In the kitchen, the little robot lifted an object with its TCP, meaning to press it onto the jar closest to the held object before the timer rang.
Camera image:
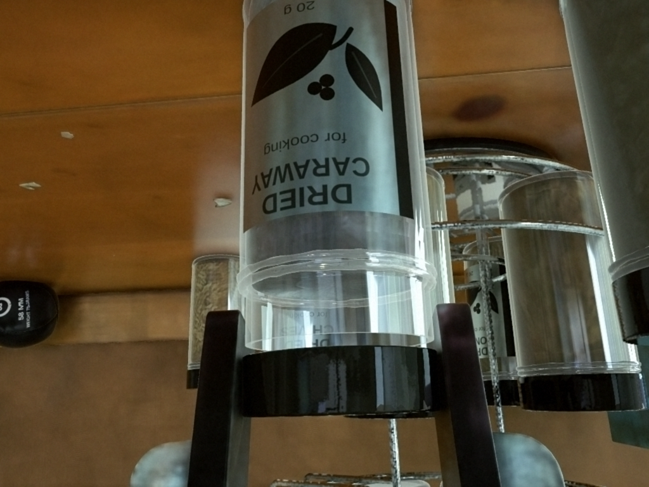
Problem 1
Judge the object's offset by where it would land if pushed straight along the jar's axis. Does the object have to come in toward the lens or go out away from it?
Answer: in

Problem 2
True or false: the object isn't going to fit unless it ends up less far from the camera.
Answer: True

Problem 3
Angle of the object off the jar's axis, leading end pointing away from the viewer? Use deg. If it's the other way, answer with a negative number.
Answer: 0.5

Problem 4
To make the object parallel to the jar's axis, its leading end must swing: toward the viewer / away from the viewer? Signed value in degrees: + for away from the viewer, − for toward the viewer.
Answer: -0.5

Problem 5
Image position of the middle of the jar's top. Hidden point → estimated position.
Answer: [339, 344]

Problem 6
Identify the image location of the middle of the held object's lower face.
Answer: [339, 355]

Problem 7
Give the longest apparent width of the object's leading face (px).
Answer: 196 px

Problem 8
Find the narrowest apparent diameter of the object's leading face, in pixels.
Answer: 18 px

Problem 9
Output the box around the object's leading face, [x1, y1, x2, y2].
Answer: [241, 344, 437, 363]

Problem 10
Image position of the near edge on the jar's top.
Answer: [338, 332]

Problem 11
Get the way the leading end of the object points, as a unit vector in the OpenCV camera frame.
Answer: [-0.03, -0.95, 0.30]

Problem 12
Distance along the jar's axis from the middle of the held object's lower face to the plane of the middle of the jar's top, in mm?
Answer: 2 mm

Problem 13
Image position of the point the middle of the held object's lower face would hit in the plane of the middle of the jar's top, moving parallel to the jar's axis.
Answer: [339, 347]

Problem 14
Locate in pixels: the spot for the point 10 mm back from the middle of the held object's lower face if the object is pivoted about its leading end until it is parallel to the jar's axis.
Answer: [341, 401]

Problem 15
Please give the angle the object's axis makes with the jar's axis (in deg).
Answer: 0.5°
